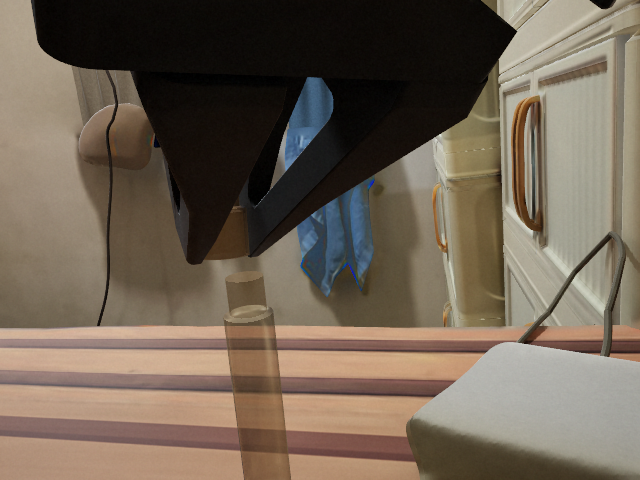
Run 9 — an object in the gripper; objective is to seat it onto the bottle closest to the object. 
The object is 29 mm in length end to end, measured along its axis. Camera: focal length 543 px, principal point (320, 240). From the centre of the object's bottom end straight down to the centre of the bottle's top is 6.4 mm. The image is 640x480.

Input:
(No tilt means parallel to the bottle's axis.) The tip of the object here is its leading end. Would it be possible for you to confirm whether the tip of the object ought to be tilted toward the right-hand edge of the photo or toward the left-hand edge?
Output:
It ought to be tilted toward the right-hand edge.
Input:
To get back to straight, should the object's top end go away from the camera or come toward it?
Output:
Toward
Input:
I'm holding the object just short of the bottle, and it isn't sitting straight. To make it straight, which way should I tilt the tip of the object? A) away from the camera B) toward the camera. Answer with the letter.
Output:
A
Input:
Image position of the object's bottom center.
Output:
(224, 256)
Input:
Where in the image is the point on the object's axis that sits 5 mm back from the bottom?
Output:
(222, 237)
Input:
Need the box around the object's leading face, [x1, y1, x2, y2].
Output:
[198, 252, 249, 260]
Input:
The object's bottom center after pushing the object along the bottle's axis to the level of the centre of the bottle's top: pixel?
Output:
(226, 278)
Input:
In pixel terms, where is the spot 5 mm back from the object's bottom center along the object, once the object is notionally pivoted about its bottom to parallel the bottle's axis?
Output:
(221, 238)
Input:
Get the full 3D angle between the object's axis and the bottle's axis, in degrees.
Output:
6 deg
